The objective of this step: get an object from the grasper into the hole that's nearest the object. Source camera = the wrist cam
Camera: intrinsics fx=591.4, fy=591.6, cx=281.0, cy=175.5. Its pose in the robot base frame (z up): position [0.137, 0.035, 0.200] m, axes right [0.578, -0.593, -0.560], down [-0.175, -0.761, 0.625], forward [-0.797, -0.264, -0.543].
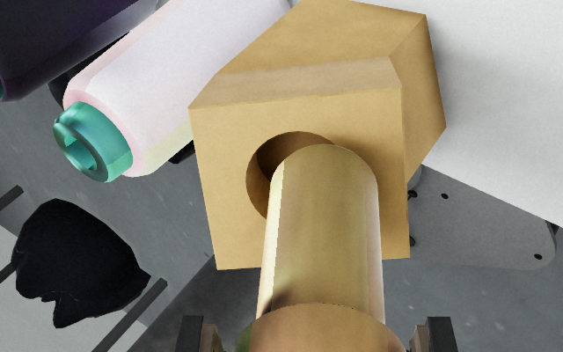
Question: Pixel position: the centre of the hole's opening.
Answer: (299, 182)
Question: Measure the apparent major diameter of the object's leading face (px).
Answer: 103
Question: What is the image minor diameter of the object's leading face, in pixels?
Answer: 86
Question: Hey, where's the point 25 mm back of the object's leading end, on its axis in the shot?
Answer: (322, 236)
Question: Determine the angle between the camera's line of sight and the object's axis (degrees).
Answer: 33
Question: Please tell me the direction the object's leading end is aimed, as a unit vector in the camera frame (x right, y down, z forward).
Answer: [0.07, -0.53, 0.85]
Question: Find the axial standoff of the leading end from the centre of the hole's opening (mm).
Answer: 3
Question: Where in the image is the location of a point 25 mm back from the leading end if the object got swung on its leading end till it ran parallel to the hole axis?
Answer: (322, 223)
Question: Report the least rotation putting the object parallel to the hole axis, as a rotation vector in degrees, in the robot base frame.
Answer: [-6, 6, 5]
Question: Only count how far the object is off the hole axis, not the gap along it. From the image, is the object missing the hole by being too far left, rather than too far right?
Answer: No
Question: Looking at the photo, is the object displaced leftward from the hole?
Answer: No
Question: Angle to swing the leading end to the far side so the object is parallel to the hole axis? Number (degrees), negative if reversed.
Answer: 10
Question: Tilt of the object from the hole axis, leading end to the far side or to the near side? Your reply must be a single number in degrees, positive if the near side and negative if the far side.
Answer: 10
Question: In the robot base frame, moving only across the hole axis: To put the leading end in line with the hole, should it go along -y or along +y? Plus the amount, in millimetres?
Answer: 5 mm +y
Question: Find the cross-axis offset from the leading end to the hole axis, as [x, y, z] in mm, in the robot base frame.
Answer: [-4.9, 4.7, 3.9]
